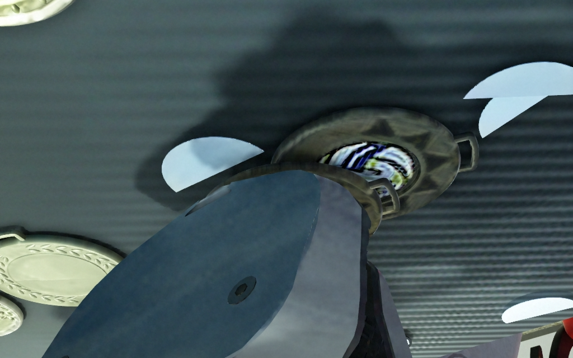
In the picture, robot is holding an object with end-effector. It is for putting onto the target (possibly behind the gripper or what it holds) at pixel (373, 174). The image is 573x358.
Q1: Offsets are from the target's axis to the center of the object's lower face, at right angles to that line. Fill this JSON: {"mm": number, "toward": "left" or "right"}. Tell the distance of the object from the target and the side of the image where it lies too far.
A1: {"mm": 16, "toward": "left"}

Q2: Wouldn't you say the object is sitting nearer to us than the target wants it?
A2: No

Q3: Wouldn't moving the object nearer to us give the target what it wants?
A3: Yes

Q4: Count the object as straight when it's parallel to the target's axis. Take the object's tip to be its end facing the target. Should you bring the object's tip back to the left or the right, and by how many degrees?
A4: The right, 2°

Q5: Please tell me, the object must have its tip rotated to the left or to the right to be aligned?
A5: To the right.

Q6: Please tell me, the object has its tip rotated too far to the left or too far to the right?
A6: Too far to the left.
